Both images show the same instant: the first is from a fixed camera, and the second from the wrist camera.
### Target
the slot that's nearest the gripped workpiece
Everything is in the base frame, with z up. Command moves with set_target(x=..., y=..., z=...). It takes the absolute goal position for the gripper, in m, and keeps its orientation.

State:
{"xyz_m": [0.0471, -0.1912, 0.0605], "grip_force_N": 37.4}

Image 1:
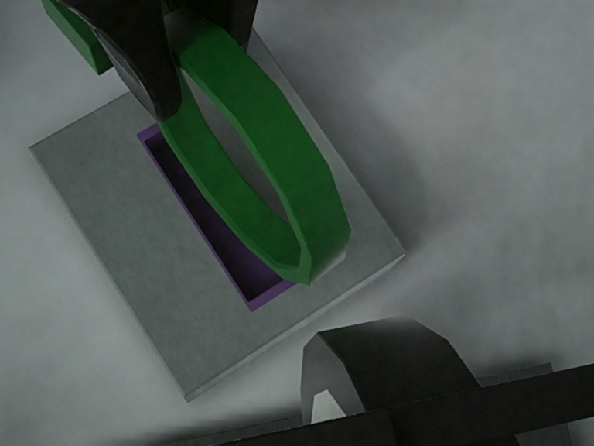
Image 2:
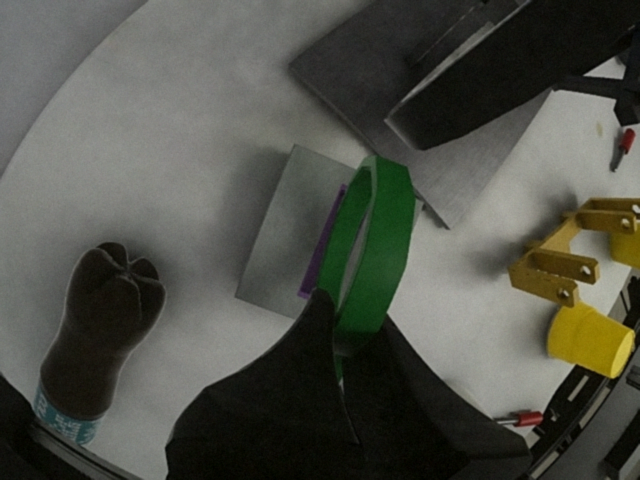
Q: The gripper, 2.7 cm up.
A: set_target(x=0.0471, y=-0.1912, z=0.0875)
